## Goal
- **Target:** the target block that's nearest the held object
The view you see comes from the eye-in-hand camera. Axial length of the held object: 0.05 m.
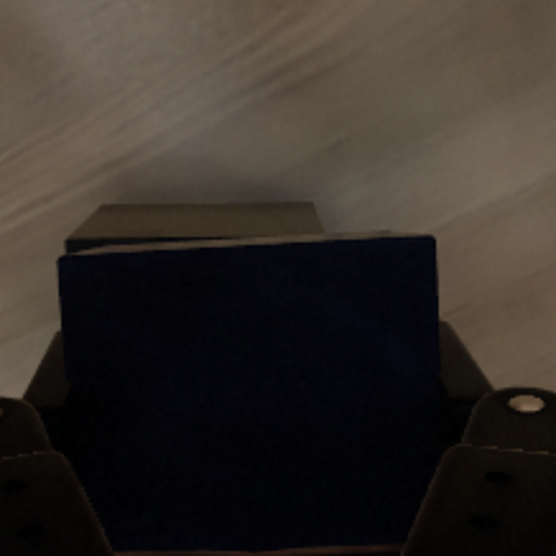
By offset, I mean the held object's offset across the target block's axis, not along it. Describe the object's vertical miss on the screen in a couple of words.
Too far up
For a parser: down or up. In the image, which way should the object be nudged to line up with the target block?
down
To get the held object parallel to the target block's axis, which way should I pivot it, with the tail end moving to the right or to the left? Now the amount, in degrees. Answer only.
0 degrees
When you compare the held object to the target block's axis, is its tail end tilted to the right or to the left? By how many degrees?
0 degrees
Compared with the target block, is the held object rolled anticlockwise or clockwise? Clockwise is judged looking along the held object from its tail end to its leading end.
anticlockwise
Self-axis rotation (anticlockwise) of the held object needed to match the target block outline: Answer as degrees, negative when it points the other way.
-3
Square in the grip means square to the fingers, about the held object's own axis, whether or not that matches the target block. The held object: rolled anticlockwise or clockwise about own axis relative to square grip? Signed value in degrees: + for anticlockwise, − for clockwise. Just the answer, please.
+2
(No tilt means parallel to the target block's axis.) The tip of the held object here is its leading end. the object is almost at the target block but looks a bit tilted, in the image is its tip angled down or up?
its tip is angled down.
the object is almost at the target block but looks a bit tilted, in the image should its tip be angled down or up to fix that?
its tip should be angled up.
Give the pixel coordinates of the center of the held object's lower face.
[254, 376]
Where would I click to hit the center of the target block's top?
[199, 364]
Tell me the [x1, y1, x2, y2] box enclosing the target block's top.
[62, 235, 329, 485]
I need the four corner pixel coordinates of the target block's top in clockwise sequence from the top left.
[62, 238], [329, 235], [327, 483], [77, 485]
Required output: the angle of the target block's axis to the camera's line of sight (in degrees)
16
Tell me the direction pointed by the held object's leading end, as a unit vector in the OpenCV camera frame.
[0.00, -0.15, 0.99]
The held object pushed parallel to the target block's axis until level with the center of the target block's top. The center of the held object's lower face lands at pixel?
[256, 286]
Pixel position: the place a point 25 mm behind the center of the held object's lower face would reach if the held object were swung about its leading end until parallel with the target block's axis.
[253, 421]
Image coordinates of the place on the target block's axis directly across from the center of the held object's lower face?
[175, 483]
